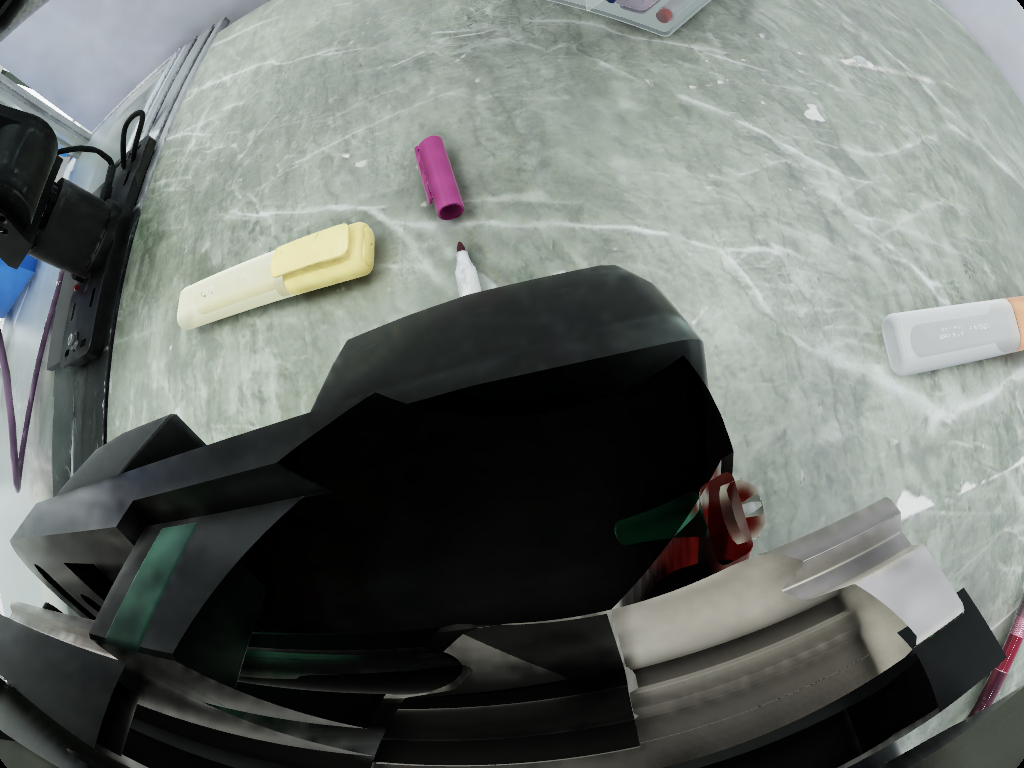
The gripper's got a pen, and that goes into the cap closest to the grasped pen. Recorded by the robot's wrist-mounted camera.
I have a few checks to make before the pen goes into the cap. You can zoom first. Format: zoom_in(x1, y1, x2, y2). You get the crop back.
zoom_in(380, 200, 530, 350)
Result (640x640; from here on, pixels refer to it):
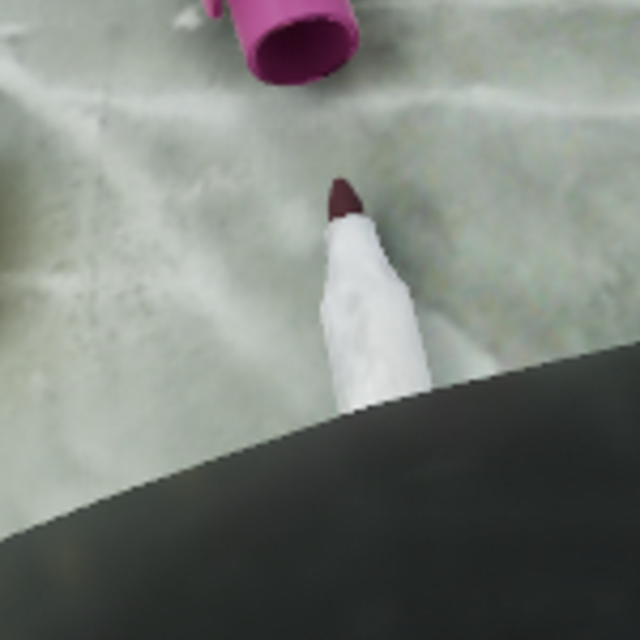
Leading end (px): [339, 179]
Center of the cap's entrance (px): [303, 51]
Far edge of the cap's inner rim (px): [312, 78]
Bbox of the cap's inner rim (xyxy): [255, 18, 352, 82]
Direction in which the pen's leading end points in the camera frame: [-0.22, -0.93, 0.28]
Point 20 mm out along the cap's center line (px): [357, 222]
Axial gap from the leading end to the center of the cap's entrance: 13 mm
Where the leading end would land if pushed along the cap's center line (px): [305, 71]

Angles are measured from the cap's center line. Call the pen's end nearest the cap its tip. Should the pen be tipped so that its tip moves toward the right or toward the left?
Its tip should move toward the left.

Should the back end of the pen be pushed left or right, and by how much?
Right, 4°

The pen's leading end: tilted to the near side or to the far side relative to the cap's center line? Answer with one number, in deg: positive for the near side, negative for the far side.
-3

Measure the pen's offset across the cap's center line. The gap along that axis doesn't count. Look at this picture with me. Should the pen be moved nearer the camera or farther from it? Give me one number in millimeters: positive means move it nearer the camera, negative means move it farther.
+3 mm

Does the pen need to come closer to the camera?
Yes.
